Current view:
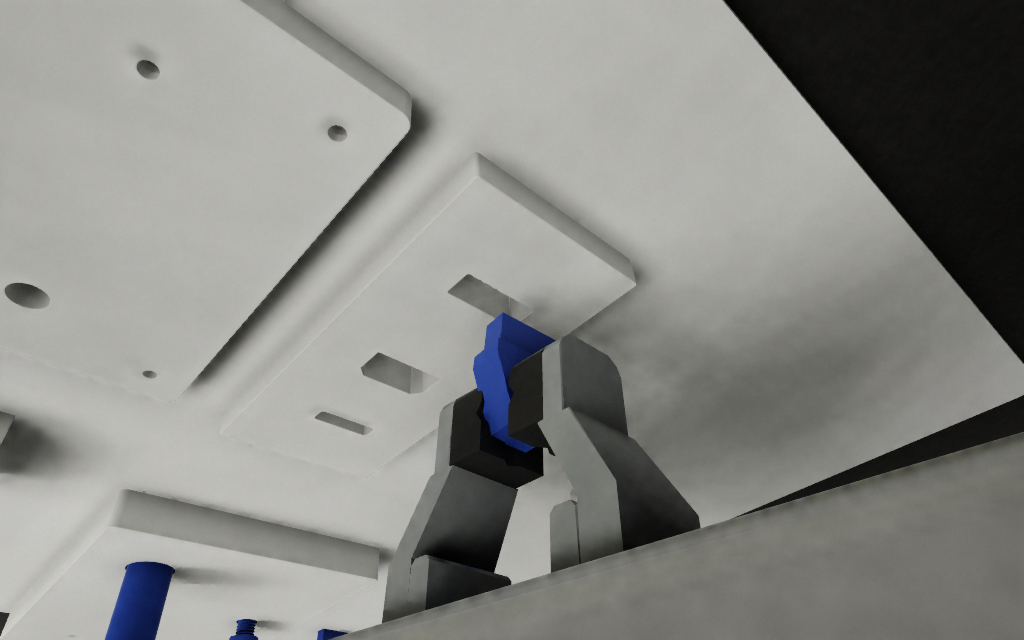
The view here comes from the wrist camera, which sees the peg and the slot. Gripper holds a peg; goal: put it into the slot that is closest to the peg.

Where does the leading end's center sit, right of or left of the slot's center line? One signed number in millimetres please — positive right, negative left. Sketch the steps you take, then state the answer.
Leading end at (526, 335), slot at (491, 302)
Gap along the axis ≈ 10.6 mm
Pushed straight in, it lands at (522, 301)
Its miss has a component of 30.7 px right
Scale that way ≈ 4.22 px/mm
Offset = 30.7 / 4.22 = 7.3 mm
=> 7.3
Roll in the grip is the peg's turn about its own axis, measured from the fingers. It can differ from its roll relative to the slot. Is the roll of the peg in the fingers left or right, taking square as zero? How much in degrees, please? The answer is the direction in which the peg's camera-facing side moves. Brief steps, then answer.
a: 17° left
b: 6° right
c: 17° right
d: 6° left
Across its leading end, its midline runs from (494, 319) to (556, 351)
Square in the fingers, that would run from (497, 317) to (553, 353)
So it's rolled about 6° left
=> d
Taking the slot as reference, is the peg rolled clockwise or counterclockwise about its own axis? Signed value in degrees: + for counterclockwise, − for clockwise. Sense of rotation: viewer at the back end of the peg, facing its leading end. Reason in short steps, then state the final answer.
Across its leading end, its midline runs from (494, 319) to (556, 351)
Matched to the slot, that would run from (497, 317) to (554, 353)
So it's rolled about 6° counterclockwise
=> 6
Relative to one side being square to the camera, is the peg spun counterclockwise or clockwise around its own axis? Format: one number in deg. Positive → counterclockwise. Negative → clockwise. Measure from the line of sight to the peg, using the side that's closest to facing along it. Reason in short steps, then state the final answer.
Across its leading end, its midline runs from (494, 319) to (556, 351)
Square to the camera, that would run from (487, 333) to (565, 338)
So it's rolled about 35° clockwise
=> -35
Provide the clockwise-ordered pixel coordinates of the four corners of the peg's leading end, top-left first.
(486, 326), (502, 312), (565, 345), (548, 358)
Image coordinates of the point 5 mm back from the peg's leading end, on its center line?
(525, 353)
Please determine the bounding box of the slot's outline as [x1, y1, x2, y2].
[446, 273, 533, 327]
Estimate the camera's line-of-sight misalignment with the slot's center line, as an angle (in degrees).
48°
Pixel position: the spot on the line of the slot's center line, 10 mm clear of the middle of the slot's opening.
(494, 334)
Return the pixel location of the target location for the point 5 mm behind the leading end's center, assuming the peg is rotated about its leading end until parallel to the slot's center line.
(528, 353)
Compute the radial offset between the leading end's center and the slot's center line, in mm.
7.3 mm
